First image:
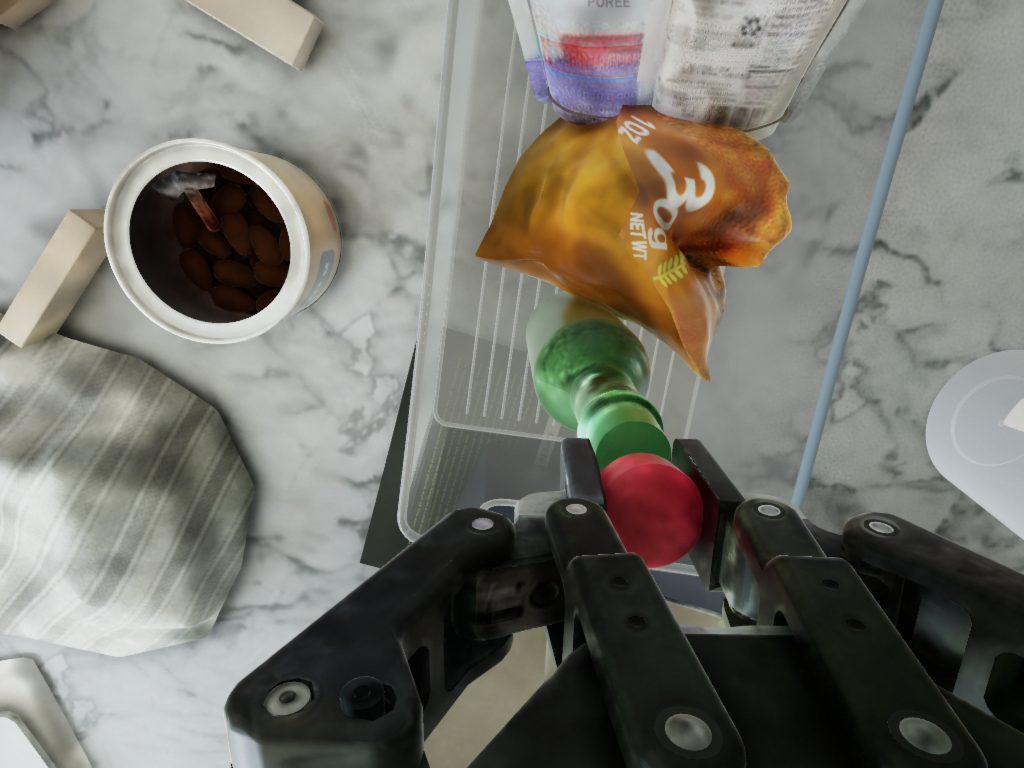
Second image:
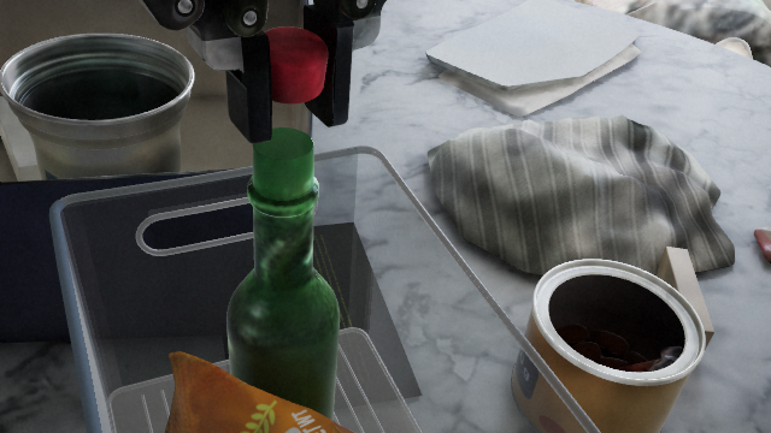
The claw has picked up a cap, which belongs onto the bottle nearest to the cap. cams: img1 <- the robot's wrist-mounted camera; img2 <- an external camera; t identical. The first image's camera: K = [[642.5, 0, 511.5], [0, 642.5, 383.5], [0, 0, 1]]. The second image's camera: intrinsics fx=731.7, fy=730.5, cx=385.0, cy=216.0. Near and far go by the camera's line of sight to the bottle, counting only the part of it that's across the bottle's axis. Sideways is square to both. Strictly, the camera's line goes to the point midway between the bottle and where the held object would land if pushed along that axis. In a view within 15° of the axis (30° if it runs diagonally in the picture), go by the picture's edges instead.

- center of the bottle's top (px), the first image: (633, 457)
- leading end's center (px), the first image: (639, 501)
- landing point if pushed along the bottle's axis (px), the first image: (622, 465)
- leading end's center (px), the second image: (288, 81)
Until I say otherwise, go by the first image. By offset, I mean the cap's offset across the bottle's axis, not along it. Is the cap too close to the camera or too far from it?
Too far
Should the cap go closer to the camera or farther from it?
Closer
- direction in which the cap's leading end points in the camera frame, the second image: [-0.16, 0.67, 0.72]
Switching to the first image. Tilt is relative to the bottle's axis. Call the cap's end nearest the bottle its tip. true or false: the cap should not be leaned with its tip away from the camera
true
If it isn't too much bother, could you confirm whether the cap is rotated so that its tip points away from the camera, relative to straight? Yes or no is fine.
Yes
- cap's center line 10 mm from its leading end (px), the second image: (290, 56)
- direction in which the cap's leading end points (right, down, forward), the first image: [-0.03, -0.10, 0.99]
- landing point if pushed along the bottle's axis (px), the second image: (287, 138)
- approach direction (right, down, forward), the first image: [-0.01, -0.27, 0.96]
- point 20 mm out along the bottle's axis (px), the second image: (283, 91)
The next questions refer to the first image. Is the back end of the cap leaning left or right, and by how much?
Right, 5°
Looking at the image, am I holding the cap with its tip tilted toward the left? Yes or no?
Yes
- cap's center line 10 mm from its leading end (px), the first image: (649, 513)
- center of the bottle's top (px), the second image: (283, 142)
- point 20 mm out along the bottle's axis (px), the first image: (649, 488)
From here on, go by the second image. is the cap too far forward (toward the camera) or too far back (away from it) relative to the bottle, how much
too far back, 3.2 mm
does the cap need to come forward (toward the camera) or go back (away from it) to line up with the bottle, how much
forward, 3.2 mm
